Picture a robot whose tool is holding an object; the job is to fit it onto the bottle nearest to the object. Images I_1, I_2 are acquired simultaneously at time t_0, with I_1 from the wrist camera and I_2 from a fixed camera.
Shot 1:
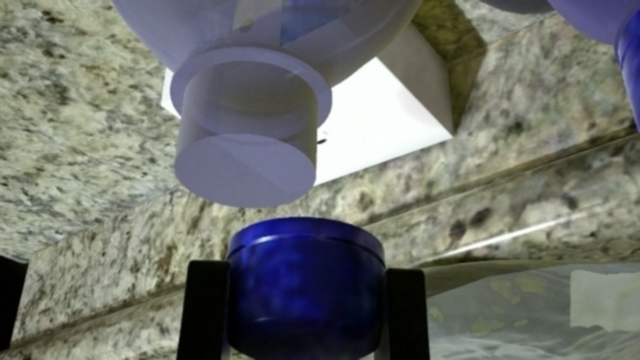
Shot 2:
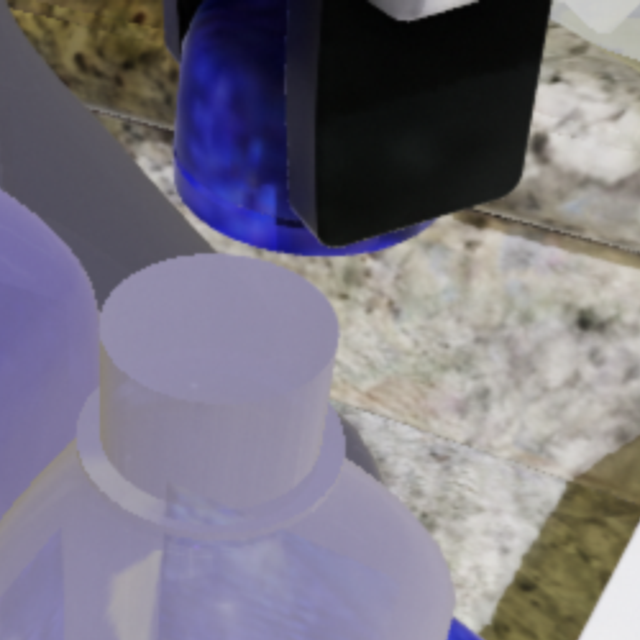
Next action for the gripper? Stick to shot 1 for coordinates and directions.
Move the object 12 mm left and 15 mm to the near side. Then slide it straight on.
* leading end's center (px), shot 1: (306, 252)
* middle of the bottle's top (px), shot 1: (245, 174)
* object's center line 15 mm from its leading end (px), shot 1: (303, 326)
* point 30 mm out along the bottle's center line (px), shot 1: (233, 331)
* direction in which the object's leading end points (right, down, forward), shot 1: [0.03, -0.86, 0.51]
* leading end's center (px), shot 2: (309, 175)
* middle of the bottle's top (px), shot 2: (217, 323)
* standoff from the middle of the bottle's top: 8 mm
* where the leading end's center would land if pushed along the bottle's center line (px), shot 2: (300, 236)
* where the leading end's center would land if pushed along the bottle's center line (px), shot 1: (307, 216)

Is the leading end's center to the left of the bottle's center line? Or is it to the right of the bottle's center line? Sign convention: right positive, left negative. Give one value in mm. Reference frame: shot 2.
8

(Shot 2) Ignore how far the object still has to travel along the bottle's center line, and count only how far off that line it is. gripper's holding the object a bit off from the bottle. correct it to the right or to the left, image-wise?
to the left
